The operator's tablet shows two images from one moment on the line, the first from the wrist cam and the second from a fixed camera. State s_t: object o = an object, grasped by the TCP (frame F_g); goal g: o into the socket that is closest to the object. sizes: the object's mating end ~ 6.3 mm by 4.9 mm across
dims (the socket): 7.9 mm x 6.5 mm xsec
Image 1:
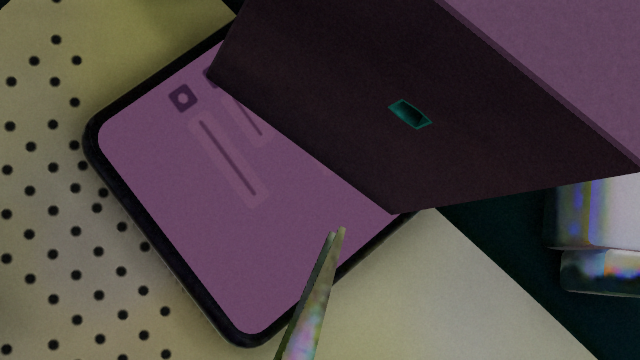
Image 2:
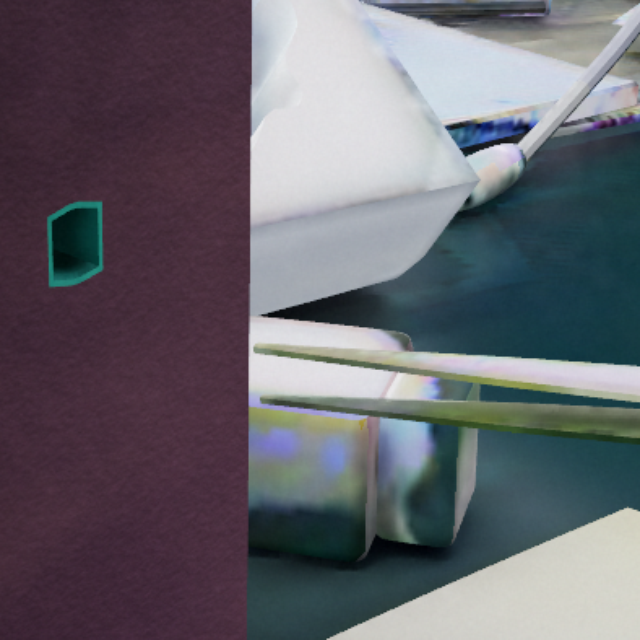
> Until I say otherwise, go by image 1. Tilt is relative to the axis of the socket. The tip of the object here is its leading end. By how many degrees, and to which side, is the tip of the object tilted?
14° to the left
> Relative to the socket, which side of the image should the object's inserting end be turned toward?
Right
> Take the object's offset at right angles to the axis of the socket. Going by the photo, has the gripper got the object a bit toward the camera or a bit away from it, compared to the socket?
A bit away from the camera, 8.4 mm.
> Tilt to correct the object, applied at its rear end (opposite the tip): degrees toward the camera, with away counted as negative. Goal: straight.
-6°
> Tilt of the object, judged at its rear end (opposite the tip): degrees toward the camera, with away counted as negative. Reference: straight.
6°
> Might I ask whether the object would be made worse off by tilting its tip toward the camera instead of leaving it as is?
No
